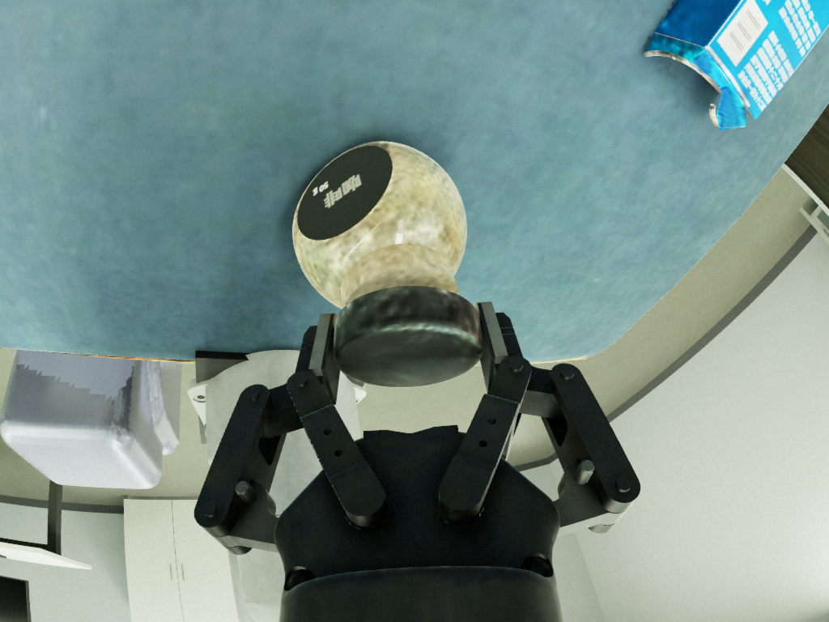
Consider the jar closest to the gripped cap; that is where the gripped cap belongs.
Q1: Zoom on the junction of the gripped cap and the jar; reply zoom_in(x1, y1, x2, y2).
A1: zoom_in(280, 210, 500, 430)
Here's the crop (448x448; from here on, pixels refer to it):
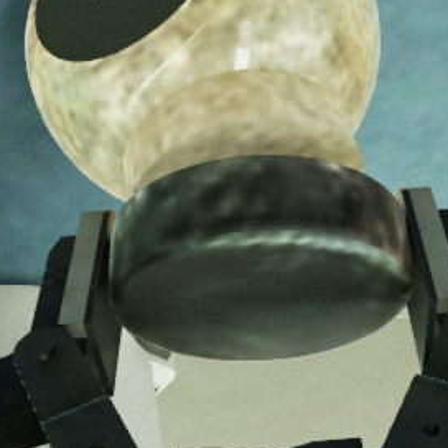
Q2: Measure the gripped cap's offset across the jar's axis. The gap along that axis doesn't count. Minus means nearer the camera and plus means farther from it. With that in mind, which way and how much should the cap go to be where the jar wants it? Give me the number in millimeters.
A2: -2.1 mm
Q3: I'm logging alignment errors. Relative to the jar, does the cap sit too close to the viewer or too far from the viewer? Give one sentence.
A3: It sits too far from the viewer.
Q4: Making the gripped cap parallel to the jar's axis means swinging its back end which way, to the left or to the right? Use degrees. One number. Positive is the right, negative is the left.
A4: 11
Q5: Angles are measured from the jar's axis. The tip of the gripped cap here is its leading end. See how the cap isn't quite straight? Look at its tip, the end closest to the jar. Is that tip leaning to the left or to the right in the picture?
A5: Right
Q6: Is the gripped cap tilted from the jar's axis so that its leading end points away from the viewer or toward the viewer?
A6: toward
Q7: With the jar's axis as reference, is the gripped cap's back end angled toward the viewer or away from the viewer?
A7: away
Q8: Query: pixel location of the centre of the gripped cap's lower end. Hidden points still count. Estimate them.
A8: (258, 239)
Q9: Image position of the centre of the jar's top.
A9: (248, 198)
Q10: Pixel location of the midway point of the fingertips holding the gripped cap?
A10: (258, 233)
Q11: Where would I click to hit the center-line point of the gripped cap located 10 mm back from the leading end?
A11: (260, 280)
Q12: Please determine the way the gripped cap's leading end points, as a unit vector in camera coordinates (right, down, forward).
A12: [-0.06, -0.85, 0.53]
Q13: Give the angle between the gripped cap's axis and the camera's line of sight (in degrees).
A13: 60
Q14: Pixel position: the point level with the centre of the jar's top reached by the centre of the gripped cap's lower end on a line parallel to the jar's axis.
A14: (248, 204)
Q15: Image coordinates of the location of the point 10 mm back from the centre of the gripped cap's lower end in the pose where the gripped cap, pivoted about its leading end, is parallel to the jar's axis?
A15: (269, 277)
